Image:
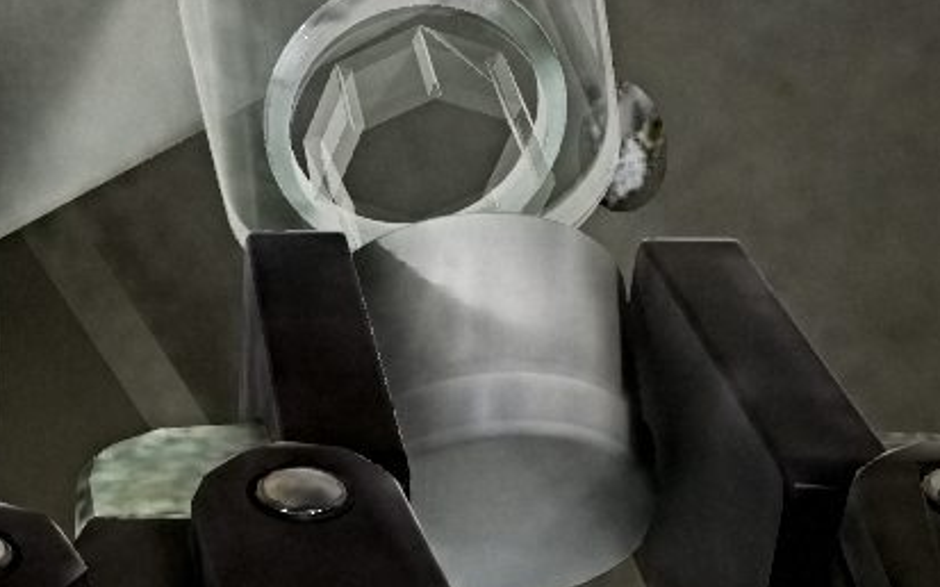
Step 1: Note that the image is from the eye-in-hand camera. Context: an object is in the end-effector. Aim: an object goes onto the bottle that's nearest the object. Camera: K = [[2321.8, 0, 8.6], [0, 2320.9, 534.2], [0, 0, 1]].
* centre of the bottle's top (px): [433, 191]
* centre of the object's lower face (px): [464, 310]
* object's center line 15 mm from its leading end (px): [485, 480]
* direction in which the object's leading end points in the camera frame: [0.00, -0.85, 0.53]
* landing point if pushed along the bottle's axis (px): [446, 245]
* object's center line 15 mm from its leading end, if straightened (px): [492, 415]
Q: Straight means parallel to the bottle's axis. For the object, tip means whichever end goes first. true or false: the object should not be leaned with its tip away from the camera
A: false
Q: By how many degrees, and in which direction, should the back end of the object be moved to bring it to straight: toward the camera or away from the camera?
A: 23°, toward the camera
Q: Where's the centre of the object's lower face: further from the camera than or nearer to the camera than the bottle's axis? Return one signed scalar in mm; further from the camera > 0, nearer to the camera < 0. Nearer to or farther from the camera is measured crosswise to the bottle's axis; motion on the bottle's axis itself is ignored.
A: 4.8
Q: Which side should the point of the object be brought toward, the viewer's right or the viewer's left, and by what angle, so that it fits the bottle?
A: The viewer's left, 6°
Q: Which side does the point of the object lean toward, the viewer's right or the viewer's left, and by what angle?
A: The viewer's right, 6°
